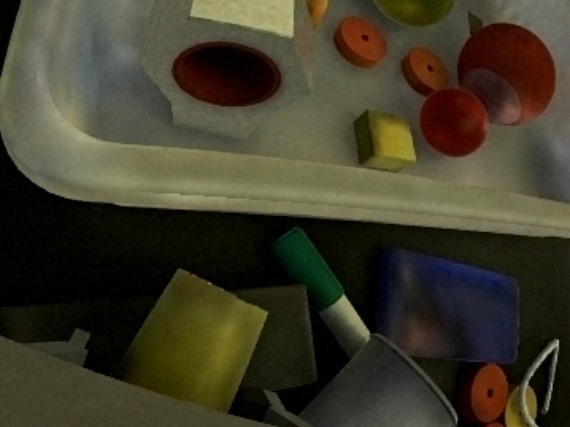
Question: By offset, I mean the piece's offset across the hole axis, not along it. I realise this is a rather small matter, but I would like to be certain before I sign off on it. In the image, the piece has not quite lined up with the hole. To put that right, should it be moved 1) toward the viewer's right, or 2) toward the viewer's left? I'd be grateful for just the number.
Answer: 2
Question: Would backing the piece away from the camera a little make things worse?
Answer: No
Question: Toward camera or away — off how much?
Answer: 7 mm toward the camera.
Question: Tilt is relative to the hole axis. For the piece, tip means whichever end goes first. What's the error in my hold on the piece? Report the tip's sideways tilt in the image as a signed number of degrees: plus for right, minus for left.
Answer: 20°
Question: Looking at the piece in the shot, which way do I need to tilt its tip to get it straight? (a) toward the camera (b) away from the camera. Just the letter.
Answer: b
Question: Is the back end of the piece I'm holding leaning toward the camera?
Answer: No.
